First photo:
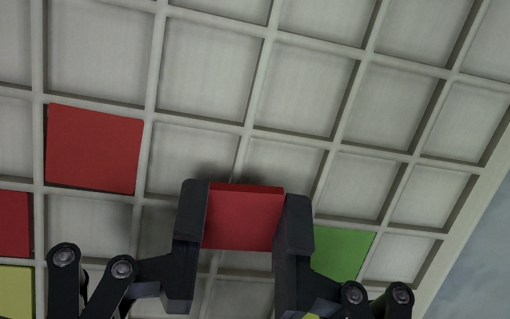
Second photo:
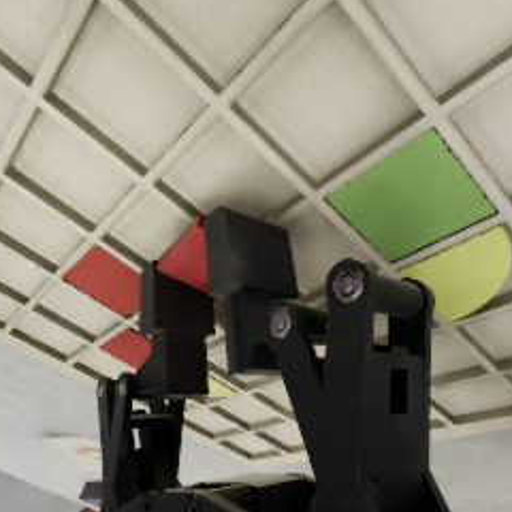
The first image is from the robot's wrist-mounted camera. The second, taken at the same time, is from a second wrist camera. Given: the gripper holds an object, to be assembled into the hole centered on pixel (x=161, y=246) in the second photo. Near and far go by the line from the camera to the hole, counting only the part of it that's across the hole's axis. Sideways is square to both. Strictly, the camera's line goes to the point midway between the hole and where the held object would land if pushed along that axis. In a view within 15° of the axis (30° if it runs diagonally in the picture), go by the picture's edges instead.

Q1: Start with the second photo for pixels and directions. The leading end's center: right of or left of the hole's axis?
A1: Right

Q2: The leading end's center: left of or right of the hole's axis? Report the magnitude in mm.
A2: 16.1 mm right

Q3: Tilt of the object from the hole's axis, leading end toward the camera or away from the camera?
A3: Toward

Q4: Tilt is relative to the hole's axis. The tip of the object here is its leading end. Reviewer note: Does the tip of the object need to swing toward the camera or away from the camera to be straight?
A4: The tip needs to swing 8° away from the camera.

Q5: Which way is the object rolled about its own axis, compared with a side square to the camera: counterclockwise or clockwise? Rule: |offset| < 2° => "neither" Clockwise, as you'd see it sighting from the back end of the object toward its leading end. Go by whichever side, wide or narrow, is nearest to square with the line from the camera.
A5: Clockwise

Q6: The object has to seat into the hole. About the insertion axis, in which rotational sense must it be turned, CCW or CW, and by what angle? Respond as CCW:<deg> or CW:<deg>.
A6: CW:8

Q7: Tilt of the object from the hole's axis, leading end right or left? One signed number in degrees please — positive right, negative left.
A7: -8

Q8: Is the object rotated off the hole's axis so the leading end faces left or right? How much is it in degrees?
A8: 8° left

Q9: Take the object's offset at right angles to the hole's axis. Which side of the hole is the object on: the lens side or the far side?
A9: the lens side

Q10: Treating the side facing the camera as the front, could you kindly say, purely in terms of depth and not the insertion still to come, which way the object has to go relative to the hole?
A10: Toward the back
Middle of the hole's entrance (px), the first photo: [191, 167]
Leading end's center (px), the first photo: [238, 214]
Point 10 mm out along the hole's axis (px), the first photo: [191, 184]
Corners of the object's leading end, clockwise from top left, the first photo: [198, 181], [284, 187], [272, 243], [196, 239]
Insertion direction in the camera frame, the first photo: [-0.14, -0.46, 0.88]
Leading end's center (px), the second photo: [220, 260]
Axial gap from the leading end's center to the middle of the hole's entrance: 7.0 mm
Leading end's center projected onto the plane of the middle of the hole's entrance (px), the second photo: [226, 241]
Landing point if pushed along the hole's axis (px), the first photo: [236, 202]

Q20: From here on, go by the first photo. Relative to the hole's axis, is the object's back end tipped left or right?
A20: Left

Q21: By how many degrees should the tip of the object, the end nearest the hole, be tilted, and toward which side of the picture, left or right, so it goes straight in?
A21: 7° to the left
